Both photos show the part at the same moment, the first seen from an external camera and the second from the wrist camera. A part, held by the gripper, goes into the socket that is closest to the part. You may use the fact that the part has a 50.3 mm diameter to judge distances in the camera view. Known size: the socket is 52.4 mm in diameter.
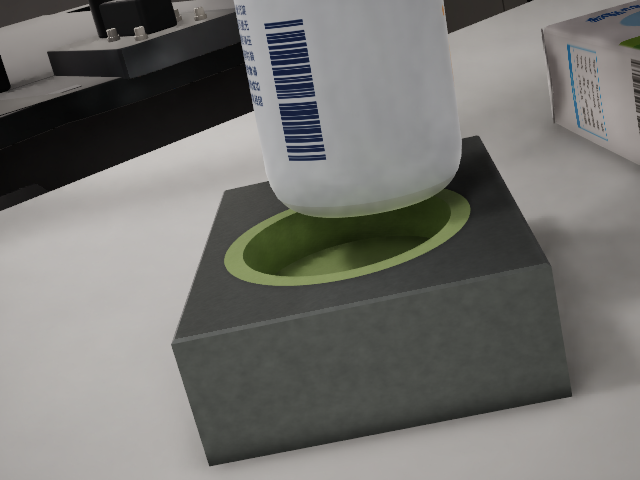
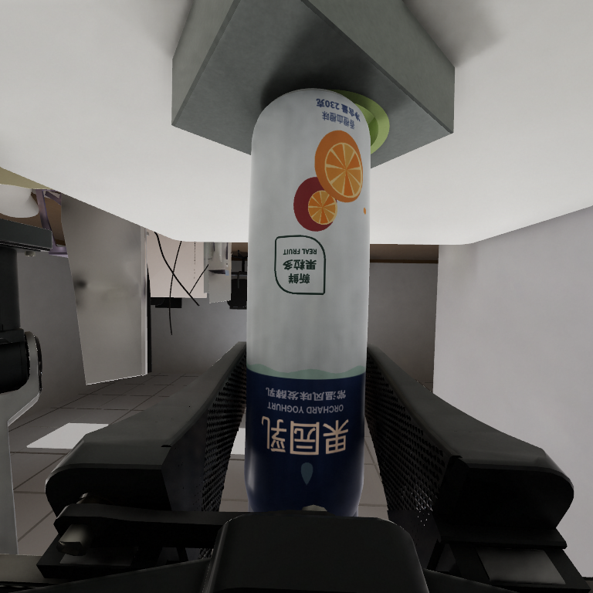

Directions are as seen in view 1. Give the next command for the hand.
Swing the part's tail end 3° left and 3° to the near side, pivoting on its leading end. Shift the part 7.8 mm left and 13.4 mm to the near side. Then guide it straight in.
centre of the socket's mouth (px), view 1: (345, 230)
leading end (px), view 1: (369, 194)
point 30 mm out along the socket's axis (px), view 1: (318, 114)
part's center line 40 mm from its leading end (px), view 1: (344, 39)
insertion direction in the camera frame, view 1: [0.23, 0.91, 0.34]
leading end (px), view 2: (310, 126)
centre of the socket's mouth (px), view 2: (322, 138)
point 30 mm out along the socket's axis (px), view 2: (321, 199)
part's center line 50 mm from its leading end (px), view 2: (308, 239)
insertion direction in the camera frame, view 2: [0.02, -1.00, -0.01]
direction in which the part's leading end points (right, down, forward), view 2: [0.02, -1.00, 0.07]
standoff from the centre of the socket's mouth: 3.5 mm
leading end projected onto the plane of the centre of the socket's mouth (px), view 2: (311, 118)
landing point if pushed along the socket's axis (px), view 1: (371, 206)
